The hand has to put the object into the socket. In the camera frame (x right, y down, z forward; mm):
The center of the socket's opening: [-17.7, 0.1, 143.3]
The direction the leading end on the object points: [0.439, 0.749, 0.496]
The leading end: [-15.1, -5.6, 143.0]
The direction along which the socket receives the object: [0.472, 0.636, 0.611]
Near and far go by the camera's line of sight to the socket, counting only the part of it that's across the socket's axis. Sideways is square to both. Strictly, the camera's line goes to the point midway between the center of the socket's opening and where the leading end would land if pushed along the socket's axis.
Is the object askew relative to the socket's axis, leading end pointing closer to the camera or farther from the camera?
Closer

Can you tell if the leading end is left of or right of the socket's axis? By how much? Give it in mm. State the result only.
6 mm right

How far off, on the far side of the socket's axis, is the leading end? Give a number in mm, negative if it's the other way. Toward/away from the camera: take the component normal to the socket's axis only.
1

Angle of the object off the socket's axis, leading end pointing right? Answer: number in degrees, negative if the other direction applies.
-6
